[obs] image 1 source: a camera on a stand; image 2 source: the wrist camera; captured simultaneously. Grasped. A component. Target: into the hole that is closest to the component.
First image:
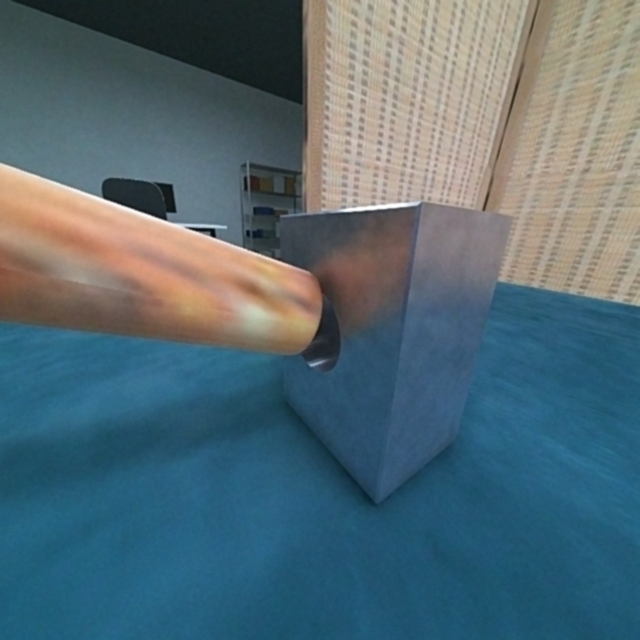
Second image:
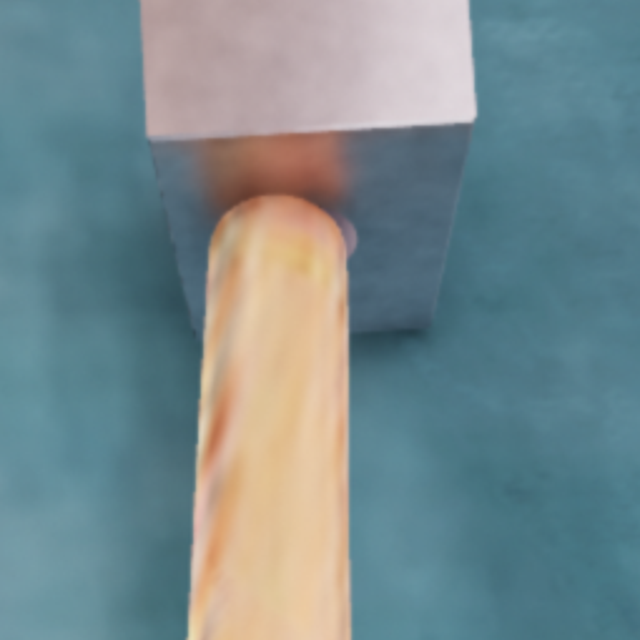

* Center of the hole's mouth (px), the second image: (286, 244)
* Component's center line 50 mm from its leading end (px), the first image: (75, 262)
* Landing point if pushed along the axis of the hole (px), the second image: (276, 228)
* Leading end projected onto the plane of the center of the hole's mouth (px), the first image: (310, 311)

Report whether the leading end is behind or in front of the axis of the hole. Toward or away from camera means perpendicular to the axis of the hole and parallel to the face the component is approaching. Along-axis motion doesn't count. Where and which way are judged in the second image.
In front
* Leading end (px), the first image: (298, 314)
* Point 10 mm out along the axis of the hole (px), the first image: (284, 336)

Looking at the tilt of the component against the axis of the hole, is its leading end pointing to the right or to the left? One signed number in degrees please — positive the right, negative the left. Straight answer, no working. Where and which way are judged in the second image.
+3.1
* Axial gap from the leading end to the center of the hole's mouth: 4.3 mm
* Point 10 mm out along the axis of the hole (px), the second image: (289, 293)
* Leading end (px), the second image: (277, 250)

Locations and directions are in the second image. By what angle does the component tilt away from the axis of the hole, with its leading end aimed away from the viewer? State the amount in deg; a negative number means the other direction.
+20.0

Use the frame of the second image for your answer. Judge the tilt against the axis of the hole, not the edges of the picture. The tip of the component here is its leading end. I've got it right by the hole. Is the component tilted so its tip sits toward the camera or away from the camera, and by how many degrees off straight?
Tip away from the camera, 20.0°
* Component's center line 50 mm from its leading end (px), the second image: (274, 460)
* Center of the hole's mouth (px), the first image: (312, 330)

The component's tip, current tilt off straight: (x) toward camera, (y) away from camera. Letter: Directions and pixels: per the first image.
y

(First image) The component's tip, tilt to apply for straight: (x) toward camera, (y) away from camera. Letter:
x
